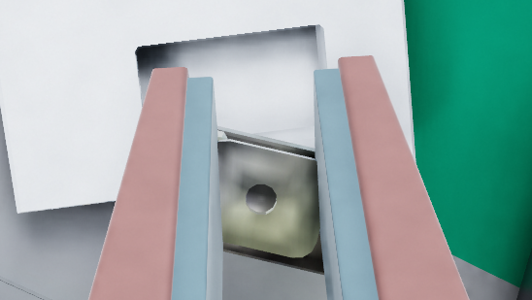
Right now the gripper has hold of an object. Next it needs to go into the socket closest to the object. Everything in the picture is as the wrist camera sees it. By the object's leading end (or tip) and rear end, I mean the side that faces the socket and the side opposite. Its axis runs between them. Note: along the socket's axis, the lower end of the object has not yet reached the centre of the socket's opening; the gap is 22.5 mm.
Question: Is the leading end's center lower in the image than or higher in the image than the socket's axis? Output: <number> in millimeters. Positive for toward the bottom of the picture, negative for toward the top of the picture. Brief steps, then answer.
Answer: Leading end at (251, 192), socket at (235, 91)
Gap along the axis ≈ 22.5 mm
Pushed straight in, it lands at (236, 153)
Its miss has a component of 61.5 px toward the bottom of the picture
Scale that way ≈ 6.41 px/mm
Offset = 61.5 / 6.41 = 9.6 mm
Final answer: +9.6
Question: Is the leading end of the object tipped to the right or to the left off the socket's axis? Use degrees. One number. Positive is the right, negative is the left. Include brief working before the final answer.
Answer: Leading end at (251, 192)
10 mm back along its center line: (250, 204)
If it were straight, that would be at (259, 213)
The difference has a component of 9.4 px to the left
At about 8.02 px/mm, that's 9.4 / 8.02 = 1.2 mm
Its rear end leans asin(1.2 / 10) = 7° that way, so its leading end points to the right
Final answer: +7
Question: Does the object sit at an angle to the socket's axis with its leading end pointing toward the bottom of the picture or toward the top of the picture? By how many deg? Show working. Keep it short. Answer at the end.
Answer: Leading end at (251, 192)
10 mm back along its center line: (250, 204)
If it were straight, that would be at (259, 213)
The difference has a component of 9.1 px toward the top of the picture
At about 7.75 px/mm, that's 9.1 / 7.75 = 1.2 mm
Its rear end leans asin(1.2 / 10) = 7° that way, so its leading end points toward the bottom of the picture
Final answer: down, 7 degrees
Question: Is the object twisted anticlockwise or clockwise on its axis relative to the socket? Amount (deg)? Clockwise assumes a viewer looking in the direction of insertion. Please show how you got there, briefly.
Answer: Across its leading end, its midline runs from (153, 169) to (349, 215)
Matched to the socket, that would run from (152, 202) to (351, 181)
So it's rolled about 19° clockwise
Final answer: clockwise, 19 degrees
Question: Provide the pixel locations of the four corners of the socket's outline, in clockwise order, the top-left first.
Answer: (134, 47), (323, 23), (333, 135), (148, 158)
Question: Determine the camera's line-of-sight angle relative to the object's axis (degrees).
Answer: 9 degrees
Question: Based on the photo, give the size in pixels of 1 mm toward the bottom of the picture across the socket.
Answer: 6.5
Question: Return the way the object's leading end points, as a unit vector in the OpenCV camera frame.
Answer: [0.06, -0.09, 0.99]
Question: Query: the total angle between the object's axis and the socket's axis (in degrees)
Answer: 10 degrees
